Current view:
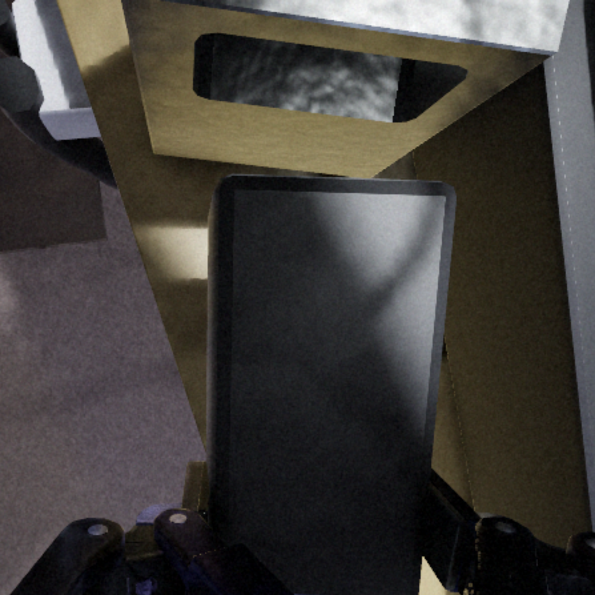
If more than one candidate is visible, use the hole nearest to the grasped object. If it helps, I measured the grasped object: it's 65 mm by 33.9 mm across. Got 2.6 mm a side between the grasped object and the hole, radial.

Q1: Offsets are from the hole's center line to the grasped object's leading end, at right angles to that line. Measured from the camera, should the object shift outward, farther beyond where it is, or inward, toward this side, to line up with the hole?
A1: Outward
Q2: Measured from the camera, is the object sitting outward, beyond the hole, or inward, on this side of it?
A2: Inward
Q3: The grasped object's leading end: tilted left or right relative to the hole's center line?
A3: left
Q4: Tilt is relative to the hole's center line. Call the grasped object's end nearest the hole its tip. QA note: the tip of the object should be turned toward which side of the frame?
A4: Right
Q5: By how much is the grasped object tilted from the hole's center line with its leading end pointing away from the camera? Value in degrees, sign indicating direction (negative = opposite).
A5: 3
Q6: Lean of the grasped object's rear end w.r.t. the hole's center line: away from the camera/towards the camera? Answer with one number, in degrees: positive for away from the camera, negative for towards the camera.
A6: -3
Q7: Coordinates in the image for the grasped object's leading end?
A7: (323, 190)
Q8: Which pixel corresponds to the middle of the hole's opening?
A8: (318, 84)
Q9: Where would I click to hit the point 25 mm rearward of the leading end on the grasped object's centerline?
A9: (319, 281)
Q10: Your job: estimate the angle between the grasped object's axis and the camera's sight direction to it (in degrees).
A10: 75
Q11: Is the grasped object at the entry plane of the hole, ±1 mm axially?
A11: no
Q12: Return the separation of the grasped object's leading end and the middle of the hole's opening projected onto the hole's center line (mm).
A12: 27.8
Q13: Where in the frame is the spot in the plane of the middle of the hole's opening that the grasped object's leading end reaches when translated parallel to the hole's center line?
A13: (338, 80)
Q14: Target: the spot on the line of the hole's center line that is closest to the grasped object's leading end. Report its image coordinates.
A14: (305, 192)
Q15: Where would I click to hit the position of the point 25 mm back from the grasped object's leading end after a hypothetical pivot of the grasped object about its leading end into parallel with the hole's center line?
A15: (312, 281)
